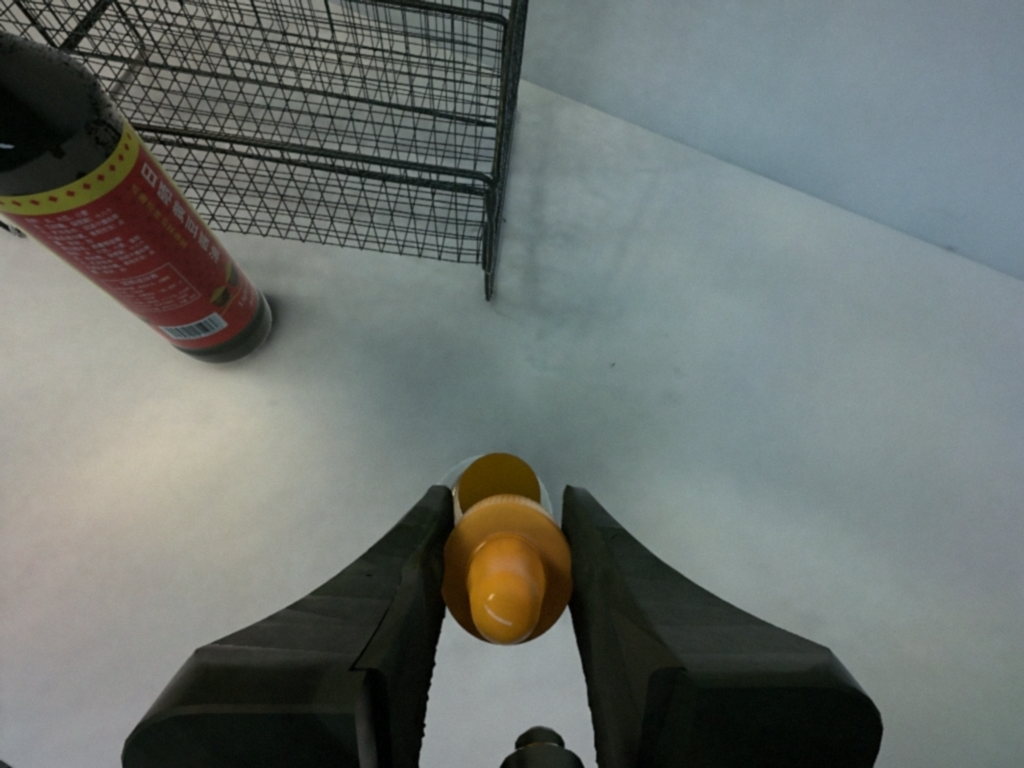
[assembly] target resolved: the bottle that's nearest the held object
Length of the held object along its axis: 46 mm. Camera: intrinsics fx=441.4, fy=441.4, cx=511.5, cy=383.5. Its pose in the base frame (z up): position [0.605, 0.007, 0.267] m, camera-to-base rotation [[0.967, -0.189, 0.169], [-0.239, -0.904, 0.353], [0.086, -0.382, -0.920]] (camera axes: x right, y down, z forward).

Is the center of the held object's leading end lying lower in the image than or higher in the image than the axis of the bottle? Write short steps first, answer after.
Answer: Lower end at [507, 554], bottle at [499, 493]
Gap along the axis ≈ 13.3 mm
Pushed straight on, it lands at [503, 556]
Its miss has a component of 62.7 px toward the bottom of the picture
Scale that way ≈ 3.53 px/mm
Offset = 62.7 / 3.53 = 17.8 mm
Answer: Lower

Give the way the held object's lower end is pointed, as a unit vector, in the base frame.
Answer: [0.13, 0.19, -0.97]

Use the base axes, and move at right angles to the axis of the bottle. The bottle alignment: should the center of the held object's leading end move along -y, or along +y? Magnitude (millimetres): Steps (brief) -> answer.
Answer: Move right ≈ -1.4 mm, along [0.97, -0.24, 0.00]
Move toward the bottom of the picture ≈ -17.8 mm, along [-0.24, -0.97, 0.00]
y: -1.4 × -0.24 + -17.8 × -0.97 = 17.6 mm
Answer: +y, 17.6 mm

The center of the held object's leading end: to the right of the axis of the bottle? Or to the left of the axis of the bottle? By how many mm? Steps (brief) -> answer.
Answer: Lower end at [507, 554], bottle at [499, 493]
Gap along the axis ≈ 13.3 mm
Pushed straight on, it lands at [503, 556]
Its miss has a component of 4.7 px right
Scale that way ≈ 3.37 px/mm
Offset = 4.7 / 3.37 = 1.4 mm
Answer: Right, 1.4 mm

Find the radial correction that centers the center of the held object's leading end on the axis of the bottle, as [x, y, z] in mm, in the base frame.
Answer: [2.9, 17.6, 0.0]

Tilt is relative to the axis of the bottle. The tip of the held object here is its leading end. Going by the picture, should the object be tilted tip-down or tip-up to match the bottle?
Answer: tip-down

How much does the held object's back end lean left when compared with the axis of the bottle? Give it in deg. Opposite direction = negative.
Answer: 5

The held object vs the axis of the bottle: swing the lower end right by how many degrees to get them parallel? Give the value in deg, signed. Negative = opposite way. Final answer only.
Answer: -5

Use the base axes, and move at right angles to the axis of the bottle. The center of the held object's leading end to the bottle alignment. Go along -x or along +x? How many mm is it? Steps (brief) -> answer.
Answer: Move right ≈ -1.4 mm, along [0.97, -0.24, 0.00]
Move toward the bottom of the picture ≈ -17.8 mm, along [-0.24, -0.97, 0.00]
x: -1.4 × 0.97 + -17.8 × -0.24 = 2.9 mm
Answer: +x, 2.9 mm

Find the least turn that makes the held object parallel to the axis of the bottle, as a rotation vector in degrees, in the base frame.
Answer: [-11, 8, 0]

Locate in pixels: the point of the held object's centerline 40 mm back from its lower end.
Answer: [505, 603]

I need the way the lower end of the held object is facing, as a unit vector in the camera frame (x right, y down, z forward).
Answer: [0.00, 0.17, 0.99]
